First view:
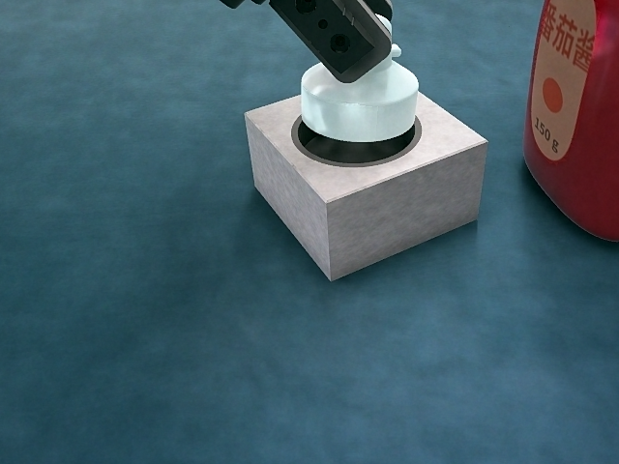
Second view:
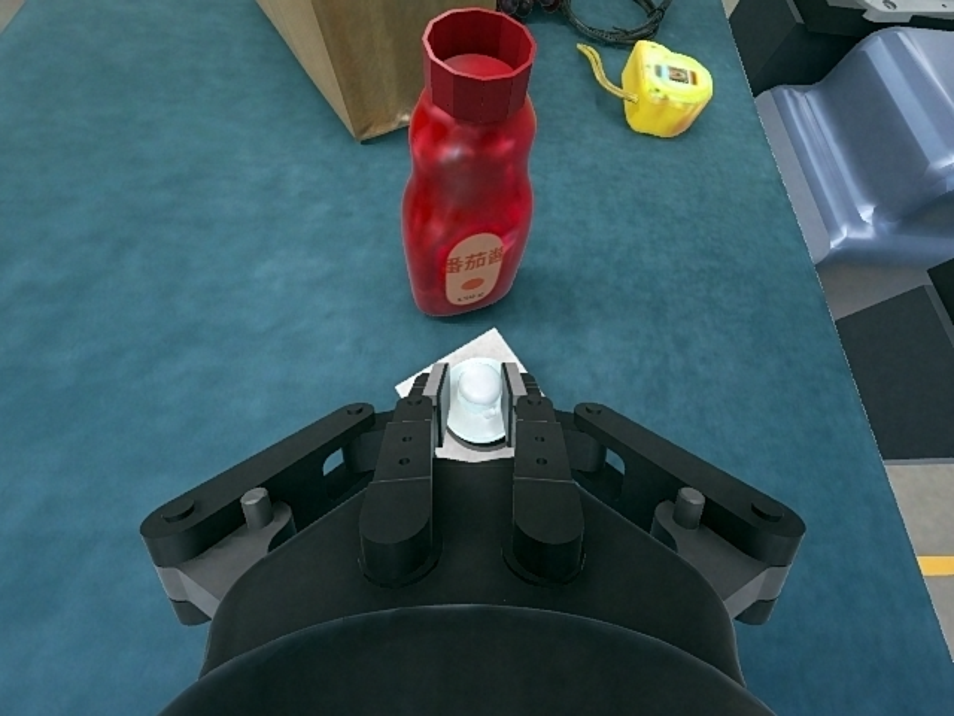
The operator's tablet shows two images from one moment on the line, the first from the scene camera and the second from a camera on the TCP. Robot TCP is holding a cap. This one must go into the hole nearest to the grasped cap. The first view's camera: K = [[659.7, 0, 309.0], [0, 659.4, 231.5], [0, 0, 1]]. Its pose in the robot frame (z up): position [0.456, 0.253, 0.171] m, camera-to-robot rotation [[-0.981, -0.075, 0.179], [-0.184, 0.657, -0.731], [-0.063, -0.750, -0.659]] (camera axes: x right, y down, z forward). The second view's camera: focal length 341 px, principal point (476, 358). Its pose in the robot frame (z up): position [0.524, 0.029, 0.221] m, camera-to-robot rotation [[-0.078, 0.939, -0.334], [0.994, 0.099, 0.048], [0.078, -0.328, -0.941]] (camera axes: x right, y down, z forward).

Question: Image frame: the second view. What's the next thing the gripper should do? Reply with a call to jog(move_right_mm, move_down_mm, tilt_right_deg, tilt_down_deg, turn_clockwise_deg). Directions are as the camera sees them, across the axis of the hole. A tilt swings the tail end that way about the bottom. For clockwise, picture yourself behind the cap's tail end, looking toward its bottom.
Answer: jog(2.3, 0.6, 6, 3, 0)
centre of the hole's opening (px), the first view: (356, 129)
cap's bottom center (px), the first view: (357, 116)
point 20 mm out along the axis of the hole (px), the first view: (355, 81)
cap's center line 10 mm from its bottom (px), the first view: (359, 90)
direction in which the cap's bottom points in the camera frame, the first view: [-0.01, 0.81, 0.58]
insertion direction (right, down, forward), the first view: [0.06, 0.75, 0.66]
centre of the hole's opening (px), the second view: (484, 406)
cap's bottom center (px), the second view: (481, 403)
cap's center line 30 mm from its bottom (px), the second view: (480, 386)
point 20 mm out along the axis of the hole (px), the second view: (488, 398)
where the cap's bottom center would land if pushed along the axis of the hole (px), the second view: (480, 404)
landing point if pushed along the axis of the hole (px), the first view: (357, 126)
